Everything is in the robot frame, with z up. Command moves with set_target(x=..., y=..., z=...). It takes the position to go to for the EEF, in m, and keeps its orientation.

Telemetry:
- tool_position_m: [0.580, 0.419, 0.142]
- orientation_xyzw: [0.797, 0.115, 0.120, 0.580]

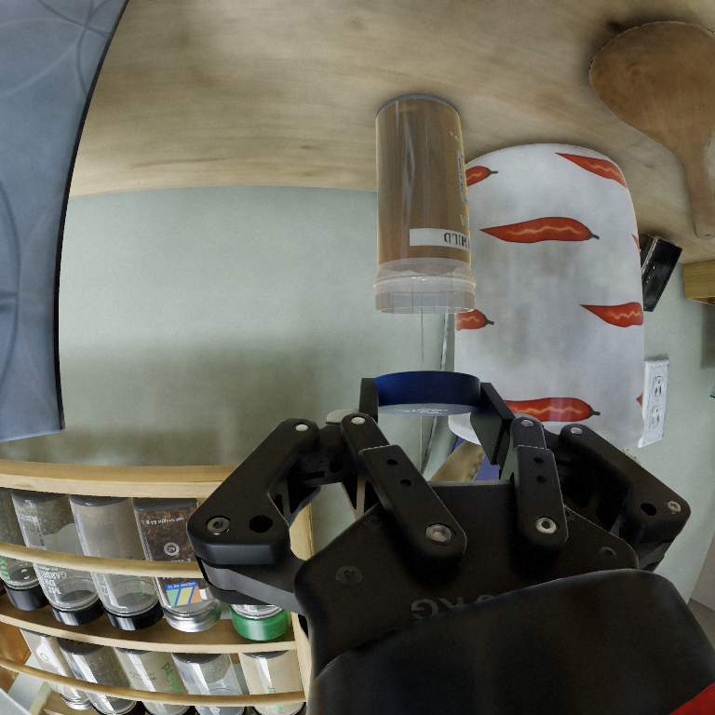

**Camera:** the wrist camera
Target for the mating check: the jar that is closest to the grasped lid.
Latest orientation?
[0.797, 0.115, 0.120, 0.580]
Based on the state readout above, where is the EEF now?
[0.580, 0.419, 0.142]
